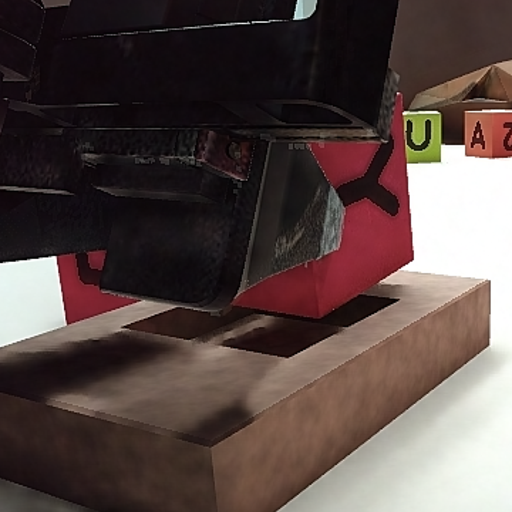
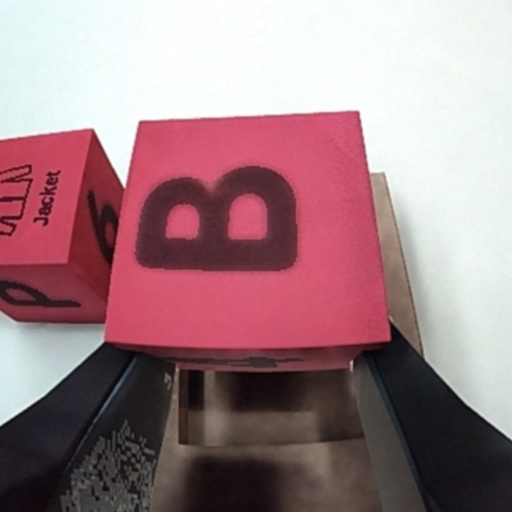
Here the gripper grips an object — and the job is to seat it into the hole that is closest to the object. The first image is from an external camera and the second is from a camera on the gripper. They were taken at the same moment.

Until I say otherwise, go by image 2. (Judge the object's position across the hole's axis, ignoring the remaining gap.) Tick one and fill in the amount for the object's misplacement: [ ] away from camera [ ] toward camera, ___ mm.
Away from camera, 18.4 mm
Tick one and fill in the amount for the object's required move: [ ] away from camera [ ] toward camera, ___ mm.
Toward camera, 18.4 mm
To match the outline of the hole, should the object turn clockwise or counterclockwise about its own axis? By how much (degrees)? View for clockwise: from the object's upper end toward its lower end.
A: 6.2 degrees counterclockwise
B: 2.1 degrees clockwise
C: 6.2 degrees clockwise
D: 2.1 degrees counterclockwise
D
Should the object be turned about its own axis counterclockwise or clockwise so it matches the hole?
Counterclockwise
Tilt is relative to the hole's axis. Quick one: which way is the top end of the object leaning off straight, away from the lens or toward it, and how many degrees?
Toward the lens, 5.7°
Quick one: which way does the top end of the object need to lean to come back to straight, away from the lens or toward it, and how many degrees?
Away from the lens, 5.7°
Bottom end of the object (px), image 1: (300, 278)
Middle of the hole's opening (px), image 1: (267, 312)
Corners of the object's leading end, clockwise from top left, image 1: (178, 297), (286, 247), (415, 260), (319, 319)
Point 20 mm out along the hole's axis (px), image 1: (261, 242)
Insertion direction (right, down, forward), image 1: [0.02, 0.95, 0.31]
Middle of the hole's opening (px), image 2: (275, 351)
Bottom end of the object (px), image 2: (266, 287)
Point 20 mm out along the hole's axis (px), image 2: (269, 334)
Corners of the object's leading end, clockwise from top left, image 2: (187, 212), (345, 207), (360, 367), (177, 369)
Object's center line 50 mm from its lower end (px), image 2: (242, 217)
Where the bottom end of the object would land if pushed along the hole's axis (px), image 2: (267, 294)
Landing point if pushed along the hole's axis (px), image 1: (301, 296)
